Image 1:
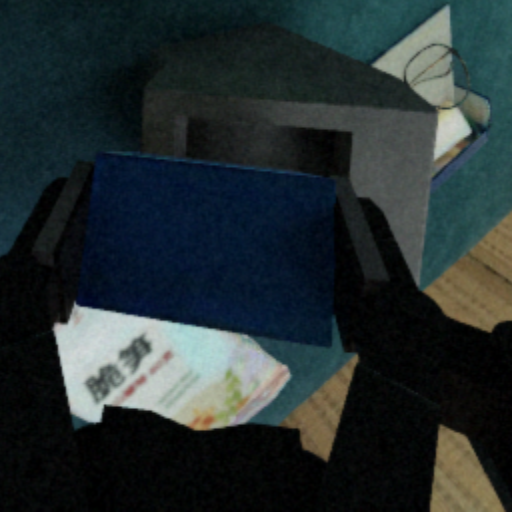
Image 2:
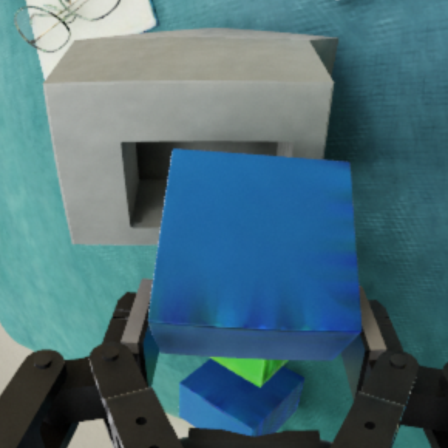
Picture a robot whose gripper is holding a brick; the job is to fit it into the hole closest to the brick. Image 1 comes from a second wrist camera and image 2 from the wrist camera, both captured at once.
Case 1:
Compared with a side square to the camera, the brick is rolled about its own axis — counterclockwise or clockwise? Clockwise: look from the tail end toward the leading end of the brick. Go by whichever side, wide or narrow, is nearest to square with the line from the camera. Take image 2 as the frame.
Clockwise
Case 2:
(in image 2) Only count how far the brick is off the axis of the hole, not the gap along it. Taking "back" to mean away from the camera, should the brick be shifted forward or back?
back
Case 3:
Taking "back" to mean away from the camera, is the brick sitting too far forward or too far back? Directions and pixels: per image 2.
too far forward
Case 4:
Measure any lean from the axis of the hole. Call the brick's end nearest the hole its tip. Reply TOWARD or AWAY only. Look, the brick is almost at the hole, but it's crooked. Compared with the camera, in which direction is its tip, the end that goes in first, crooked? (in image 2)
TOWARD
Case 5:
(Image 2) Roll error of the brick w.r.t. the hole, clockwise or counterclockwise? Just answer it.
Clockwise
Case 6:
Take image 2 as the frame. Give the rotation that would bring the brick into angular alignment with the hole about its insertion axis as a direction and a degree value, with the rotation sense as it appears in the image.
anticlockwise 1.6 deg
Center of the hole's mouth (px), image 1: (257, 175)
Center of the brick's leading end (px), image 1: (204, 211)
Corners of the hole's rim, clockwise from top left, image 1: (174, 115), (353, 131), (343, 237), (171, 214)
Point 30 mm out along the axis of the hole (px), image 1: (256, 213)
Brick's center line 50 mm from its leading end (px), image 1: (203, 233)
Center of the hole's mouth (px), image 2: (207, 186)
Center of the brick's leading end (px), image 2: (257, 184)
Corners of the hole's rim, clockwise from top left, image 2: (120, 141), (294, 141), (285, 226), (130, 227)
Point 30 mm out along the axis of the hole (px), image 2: (208, 233)
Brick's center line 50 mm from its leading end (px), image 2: (254, 309)
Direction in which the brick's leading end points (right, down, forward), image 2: [0.01, -0.83, 0.56]
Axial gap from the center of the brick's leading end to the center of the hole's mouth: 14.0 mm
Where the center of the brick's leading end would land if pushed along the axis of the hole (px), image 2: (254, 164)
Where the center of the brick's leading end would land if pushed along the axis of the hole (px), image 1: (208, 194)
